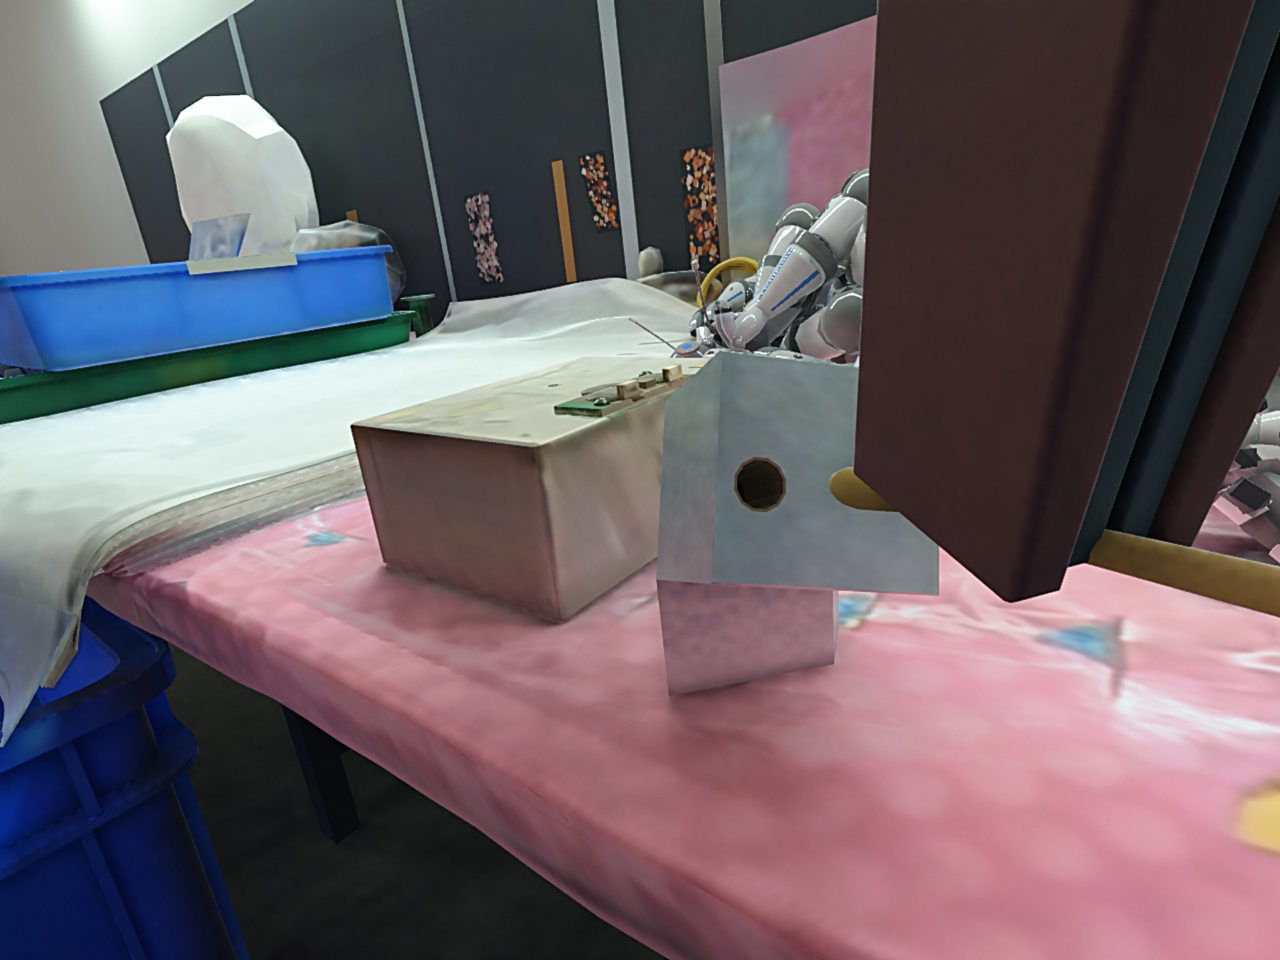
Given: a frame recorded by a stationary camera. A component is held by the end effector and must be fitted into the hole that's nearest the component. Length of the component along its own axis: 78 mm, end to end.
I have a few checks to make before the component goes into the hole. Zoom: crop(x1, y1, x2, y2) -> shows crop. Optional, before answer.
crop(640, 370, 890, 620)
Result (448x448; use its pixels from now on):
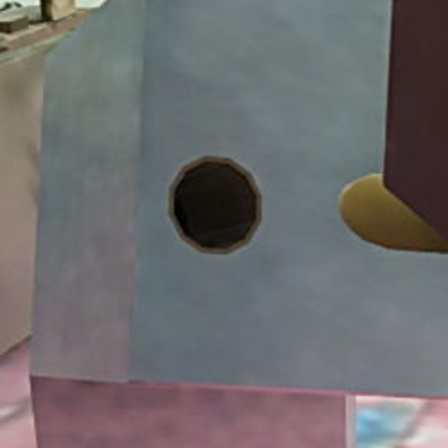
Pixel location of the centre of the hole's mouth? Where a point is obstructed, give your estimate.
(215, 205)
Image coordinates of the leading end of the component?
(352, 202)
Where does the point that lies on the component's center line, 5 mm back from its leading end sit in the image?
(393, 212)
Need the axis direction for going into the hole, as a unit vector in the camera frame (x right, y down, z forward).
[-0.20, 0.12, 0.97]
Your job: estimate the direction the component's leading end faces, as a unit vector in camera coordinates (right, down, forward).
[-0.25, -0.12, 0.96]
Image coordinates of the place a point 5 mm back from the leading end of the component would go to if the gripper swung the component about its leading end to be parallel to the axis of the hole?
(389, 193)
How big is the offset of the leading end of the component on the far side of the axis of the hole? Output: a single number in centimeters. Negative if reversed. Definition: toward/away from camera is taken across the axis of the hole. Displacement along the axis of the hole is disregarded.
-0.43
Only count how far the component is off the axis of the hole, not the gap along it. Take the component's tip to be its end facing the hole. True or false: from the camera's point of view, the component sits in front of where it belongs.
True
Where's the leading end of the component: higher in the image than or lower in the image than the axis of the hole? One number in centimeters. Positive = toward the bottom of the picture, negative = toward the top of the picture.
0.26
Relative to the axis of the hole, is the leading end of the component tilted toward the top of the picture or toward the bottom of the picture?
up
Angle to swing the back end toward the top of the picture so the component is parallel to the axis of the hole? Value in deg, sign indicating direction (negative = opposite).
14
